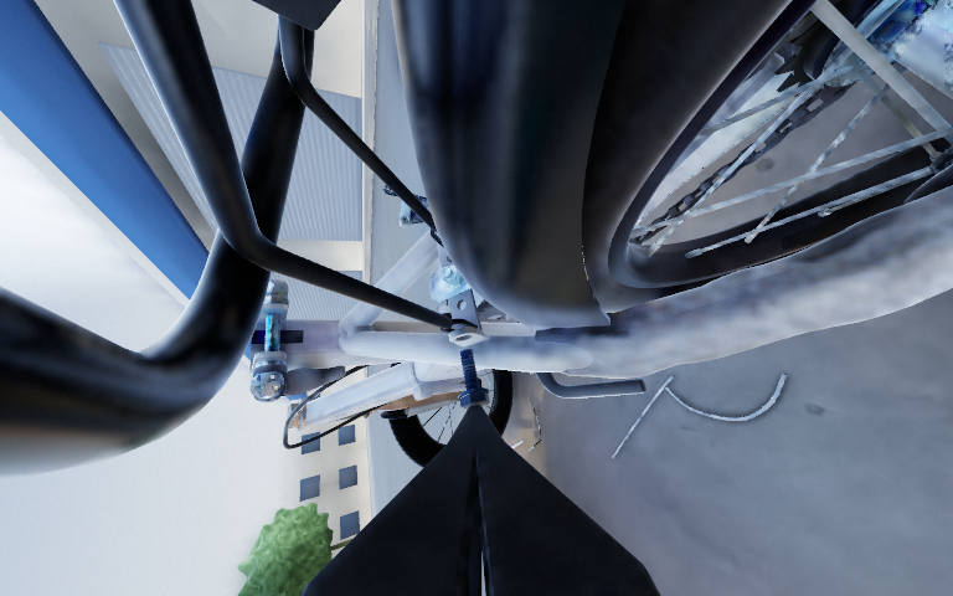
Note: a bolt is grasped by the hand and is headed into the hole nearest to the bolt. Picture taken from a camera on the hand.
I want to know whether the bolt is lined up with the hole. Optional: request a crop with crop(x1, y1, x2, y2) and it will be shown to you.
crop(410, 290, 540, 420)
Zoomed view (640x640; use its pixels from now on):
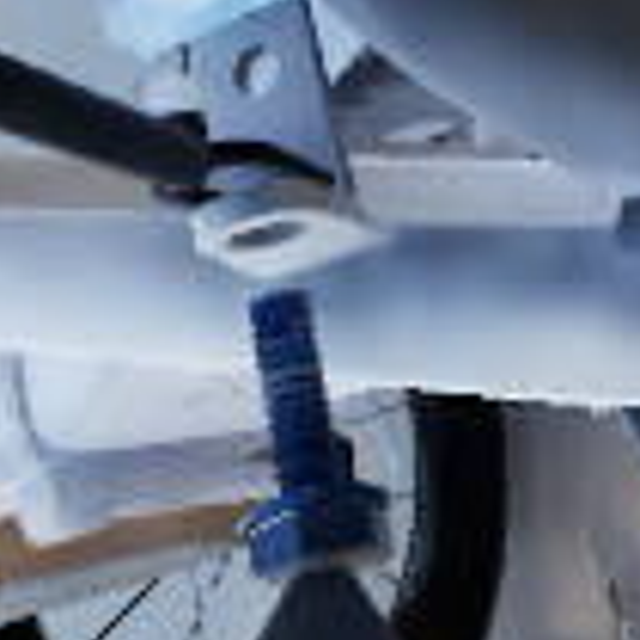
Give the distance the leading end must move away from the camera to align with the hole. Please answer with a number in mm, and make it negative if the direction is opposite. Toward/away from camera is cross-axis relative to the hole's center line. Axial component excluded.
0
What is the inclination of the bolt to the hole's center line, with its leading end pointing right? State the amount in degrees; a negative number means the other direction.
1
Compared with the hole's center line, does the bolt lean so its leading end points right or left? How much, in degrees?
1° right
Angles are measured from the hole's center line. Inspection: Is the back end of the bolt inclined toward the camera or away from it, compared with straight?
The back end is inclined 8° toward the camera.
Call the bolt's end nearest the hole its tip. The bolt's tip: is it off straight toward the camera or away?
Away, by 8°.
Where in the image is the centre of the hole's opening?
(267, 235)
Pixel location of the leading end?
(278, 304)
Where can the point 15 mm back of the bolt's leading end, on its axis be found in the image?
(309, 480)
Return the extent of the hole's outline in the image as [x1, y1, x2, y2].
[226, 220, 306, 249]
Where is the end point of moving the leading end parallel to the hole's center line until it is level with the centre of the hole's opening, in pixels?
(264, 234)
